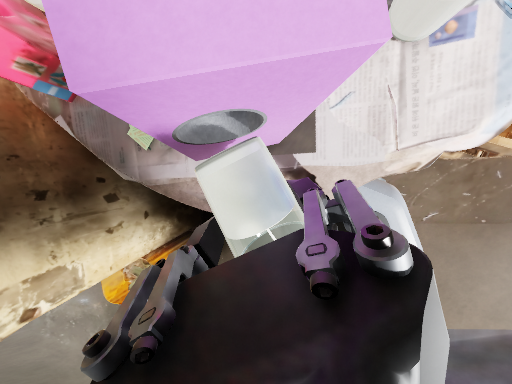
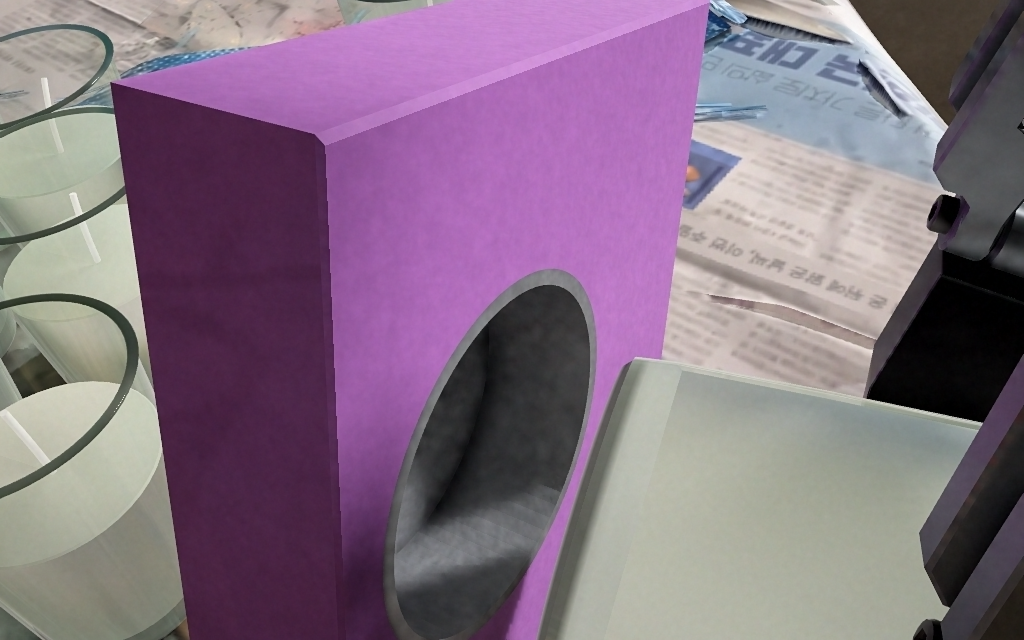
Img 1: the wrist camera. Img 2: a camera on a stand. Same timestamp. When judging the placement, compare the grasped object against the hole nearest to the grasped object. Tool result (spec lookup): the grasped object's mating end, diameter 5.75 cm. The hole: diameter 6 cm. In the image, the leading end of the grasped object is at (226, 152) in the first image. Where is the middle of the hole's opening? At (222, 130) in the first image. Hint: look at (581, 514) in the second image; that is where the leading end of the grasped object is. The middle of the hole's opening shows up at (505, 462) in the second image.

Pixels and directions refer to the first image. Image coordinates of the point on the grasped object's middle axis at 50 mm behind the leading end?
(256, 210)

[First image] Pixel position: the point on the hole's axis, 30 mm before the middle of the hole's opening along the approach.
(232, 172)

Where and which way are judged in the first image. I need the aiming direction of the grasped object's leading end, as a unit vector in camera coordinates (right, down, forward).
[-0.45, -0.87, -0.21]

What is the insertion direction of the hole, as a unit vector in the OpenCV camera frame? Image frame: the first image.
[-0.23, -0.97, -0.07]

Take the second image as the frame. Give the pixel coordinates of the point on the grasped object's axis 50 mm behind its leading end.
(902, 618)

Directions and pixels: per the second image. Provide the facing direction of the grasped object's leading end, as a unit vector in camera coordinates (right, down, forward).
[-0.94, -0.27, 0.18]

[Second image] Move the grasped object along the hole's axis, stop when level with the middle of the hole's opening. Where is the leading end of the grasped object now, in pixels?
(502, 482)

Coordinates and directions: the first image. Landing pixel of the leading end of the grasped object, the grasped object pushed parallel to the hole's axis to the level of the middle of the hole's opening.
(221, 132)

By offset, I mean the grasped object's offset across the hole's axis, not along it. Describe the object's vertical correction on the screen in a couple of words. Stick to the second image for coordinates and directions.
Move it up

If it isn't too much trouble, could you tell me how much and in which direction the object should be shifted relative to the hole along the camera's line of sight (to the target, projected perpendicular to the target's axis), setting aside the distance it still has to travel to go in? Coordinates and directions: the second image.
1.8 mm toward the camera

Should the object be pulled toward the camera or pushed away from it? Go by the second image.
pulled

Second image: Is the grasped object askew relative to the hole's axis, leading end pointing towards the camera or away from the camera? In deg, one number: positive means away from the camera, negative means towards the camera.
-14.9

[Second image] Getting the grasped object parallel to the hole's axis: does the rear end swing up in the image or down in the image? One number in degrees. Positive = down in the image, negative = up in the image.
4.2

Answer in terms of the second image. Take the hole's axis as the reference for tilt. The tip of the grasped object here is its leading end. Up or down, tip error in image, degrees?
Down 4.2°
